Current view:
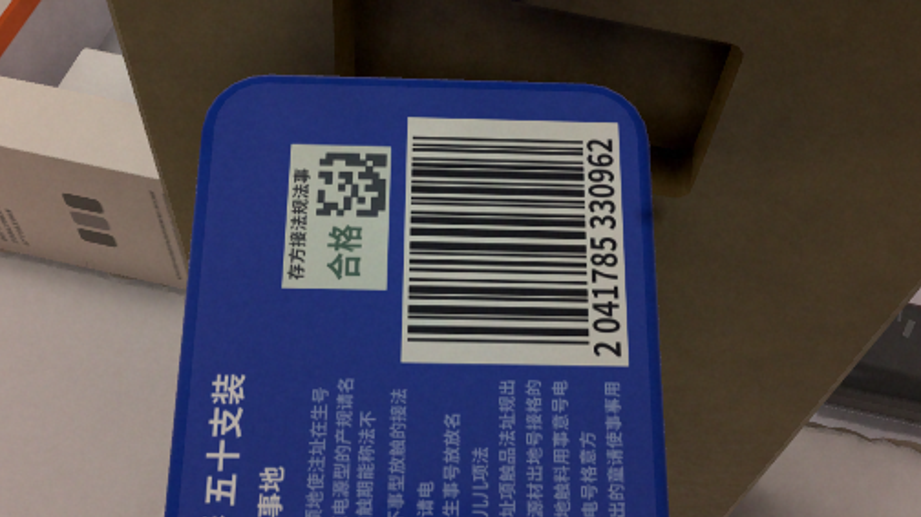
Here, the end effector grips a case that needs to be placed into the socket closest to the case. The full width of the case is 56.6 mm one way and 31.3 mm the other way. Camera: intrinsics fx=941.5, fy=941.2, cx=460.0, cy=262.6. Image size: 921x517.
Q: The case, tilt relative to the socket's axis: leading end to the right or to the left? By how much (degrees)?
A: left, 14°

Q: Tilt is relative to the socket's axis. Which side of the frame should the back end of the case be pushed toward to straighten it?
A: Left

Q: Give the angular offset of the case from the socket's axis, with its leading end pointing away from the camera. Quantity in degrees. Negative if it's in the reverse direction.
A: -17

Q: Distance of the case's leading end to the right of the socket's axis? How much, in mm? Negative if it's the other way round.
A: -12

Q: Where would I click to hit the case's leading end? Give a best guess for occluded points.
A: (427, 124)

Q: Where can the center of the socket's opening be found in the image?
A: (521, 92)

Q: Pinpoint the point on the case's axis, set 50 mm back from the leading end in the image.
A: (420, 487)

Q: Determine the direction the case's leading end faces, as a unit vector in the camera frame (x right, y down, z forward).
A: [0.01, -0.96, 0.29]

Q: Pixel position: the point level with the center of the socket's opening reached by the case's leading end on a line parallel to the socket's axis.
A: (443, 75)

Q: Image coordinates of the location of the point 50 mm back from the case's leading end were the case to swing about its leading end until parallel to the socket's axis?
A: (323, 443)

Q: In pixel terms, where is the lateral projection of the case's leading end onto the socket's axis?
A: (509, 142)
